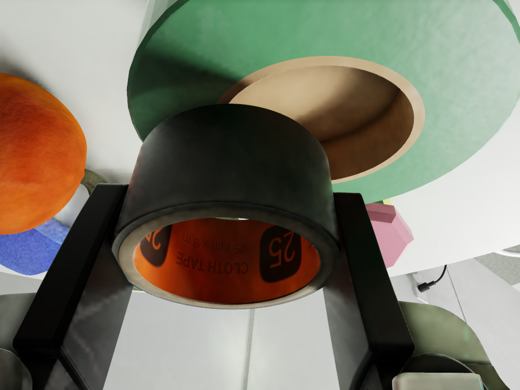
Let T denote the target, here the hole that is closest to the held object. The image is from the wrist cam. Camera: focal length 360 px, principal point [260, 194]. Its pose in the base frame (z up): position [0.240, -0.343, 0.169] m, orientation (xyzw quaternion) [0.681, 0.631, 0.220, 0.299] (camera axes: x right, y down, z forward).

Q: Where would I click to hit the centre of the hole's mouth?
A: [313, 137]
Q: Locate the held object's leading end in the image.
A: [234, 177]
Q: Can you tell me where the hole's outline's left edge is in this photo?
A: [219, 136]
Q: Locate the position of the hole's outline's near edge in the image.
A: [325, 63]
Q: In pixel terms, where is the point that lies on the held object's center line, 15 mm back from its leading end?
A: [231, 227]
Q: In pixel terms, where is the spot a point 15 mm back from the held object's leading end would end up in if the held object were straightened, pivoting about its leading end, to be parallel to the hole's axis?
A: [230, 233]
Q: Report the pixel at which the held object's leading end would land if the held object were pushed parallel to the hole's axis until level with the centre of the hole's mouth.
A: [236, 144]
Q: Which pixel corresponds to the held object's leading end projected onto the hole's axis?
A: [315, 170]
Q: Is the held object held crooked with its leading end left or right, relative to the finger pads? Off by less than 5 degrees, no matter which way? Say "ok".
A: ok
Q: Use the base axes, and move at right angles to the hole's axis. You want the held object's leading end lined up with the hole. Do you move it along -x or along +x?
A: -x
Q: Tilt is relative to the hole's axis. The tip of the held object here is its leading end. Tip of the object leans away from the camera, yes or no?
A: Yes
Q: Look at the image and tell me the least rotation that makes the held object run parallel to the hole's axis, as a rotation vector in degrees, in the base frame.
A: [3, 11, -1]
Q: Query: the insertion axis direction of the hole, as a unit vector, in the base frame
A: [-0.33, -0.01, -0.94]
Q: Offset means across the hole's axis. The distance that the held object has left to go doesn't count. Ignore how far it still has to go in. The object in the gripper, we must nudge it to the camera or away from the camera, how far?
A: To the camera, 3 mm.
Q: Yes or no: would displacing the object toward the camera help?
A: Yes
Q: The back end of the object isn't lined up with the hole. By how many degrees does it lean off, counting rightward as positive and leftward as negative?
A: +2°
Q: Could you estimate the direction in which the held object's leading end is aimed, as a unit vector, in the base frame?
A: [-0.15, -0.06, -0.99]
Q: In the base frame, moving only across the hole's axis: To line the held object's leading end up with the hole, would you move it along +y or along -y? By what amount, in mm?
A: 20 mm +y
